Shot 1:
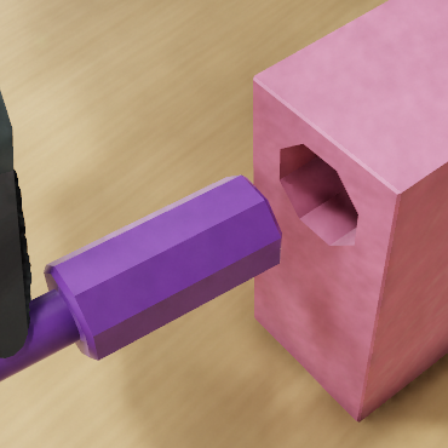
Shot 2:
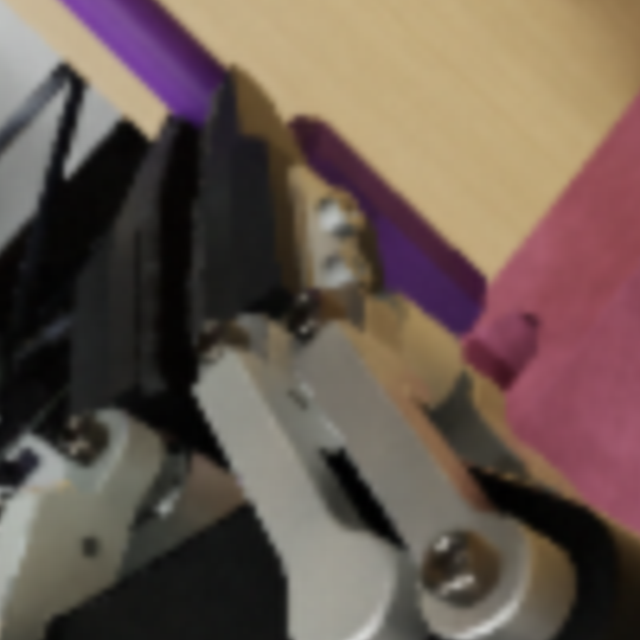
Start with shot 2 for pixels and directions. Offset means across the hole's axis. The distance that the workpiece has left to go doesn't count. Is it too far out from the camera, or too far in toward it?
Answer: Too far in toward the camera, 3 mm.

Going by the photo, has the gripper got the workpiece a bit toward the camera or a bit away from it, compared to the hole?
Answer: A bit toward the camera, 3 mm.

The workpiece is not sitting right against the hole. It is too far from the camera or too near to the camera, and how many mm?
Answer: Too near to the camera, by 3 mm.

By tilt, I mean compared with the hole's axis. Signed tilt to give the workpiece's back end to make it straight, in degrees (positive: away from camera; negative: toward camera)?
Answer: +5.3°
